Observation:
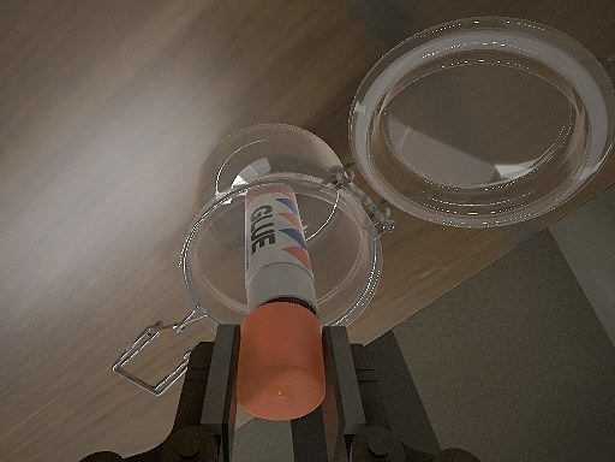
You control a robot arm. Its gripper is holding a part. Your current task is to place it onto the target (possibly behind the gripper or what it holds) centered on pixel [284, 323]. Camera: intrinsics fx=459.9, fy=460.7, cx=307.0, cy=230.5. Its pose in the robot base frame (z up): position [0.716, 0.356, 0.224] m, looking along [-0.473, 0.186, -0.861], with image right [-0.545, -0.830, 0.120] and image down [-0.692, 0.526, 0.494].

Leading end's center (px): x=280, y=331
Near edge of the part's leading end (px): x=277, y=301
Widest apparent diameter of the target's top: 73 px
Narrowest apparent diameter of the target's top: 55 px
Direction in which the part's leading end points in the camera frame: [-0.05, -0.56, 0.83]
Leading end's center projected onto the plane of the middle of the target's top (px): x=279, y=324
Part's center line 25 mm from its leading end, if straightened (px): x=286, y=390
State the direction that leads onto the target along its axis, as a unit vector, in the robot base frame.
[0.00, 0.00, -1.00]
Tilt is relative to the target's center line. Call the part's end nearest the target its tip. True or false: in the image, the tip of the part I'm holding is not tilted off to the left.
True
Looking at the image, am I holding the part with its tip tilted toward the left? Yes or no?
No
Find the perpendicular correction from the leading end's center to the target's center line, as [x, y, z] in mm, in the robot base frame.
[-0.9, -1.3, 0.0]
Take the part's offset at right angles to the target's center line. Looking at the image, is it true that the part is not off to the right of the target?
Yes
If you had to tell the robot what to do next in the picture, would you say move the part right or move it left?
I'd say move it right.
